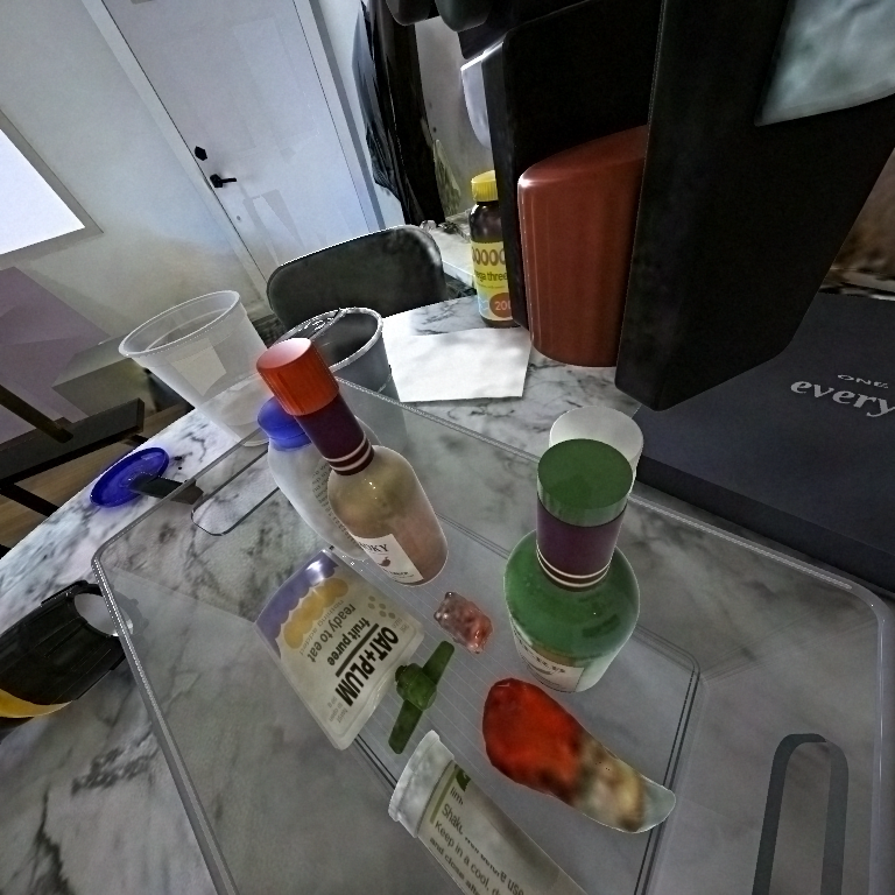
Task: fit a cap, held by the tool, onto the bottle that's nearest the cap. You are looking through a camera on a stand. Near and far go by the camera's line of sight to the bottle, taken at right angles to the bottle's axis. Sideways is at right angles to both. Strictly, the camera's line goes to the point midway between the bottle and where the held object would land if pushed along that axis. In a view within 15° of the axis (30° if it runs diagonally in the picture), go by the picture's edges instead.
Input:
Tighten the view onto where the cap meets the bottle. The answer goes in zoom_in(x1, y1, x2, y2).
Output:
zoom_in(365, 70, 895, 600)
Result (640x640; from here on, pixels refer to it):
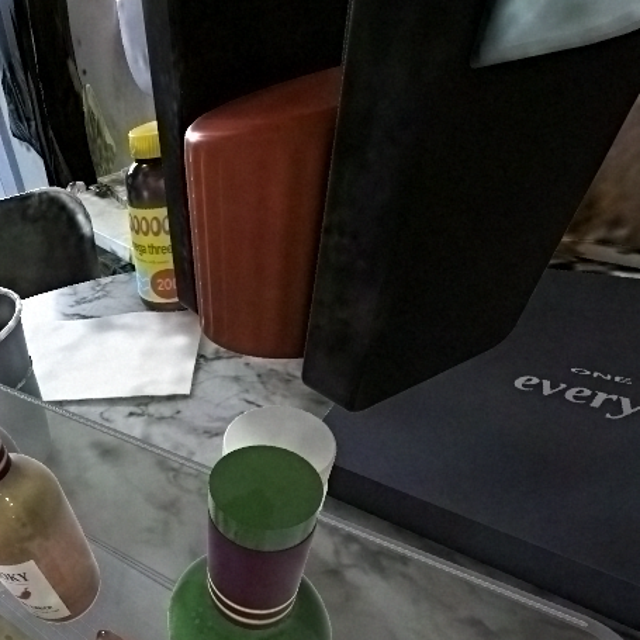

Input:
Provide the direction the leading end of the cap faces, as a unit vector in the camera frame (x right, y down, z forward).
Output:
[0.25, 0.68, 0.69]

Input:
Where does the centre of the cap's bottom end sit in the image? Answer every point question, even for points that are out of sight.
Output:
[292, 308]

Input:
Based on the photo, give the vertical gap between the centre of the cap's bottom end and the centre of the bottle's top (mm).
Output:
35.7 mm

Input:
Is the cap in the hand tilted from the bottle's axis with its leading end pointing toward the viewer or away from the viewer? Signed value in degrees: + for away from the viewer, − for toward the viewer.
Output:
-2

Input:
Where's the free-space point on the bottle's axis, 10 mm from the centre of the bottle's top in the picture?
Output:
[268, 449]

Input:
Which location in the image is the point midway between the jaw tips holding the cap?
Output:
[311, 319]

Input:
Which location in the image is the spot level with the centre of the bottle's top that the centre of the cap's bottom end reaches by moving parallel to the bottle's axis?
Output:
[267, 477]

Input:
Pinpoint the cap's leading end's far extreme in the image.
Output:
[298, 267]

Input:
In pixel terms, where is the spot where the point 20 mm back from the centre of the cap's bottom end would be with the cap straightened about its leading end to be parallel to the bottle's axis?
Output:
[321, 113]

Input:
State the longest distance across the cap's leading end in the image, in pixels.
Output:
206 px

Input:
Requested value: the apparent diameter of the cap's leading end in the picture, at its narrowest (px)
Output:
93 px

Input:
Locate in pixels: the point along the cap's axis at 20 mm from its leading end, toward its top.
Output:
[309, 114]

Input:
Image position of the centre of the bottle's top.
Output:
[263, 483]

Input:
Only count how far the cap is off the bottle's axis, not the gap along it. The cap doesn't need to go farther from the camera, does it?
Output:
No, it doesn't.

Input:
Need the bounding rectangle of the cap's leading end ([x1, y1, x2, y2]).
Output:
[199, 266, 403, 361]

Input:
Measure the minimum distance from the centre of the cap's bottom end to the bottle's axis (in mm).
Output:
1.9 mm
